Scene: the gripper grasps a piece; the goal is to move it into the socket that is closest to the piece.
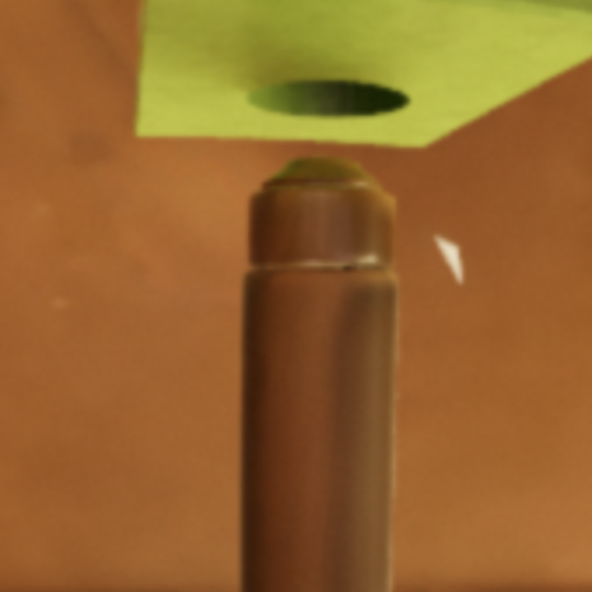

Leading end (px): [322, 161]
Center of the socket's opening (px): [327, 100]
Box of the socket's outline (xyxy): [245, 80, 409, 117]
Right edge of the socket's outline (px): [409, 102]
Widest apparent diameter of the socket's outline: 164 px
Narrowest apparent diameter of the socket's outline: 37 px
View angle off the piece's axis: 81°
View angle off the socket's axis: 76°
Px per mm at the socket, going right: 10.6
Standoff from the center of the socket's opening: 7 mm
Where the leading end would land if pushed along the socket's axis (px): [323, 88]
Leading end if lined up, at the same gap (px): [326, 170]
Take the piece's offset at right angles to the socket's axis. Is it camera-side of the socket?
Yes.
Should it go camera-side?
No.
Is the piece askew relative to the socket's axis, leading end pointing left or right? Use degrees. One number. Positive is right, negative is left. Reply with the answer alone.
0
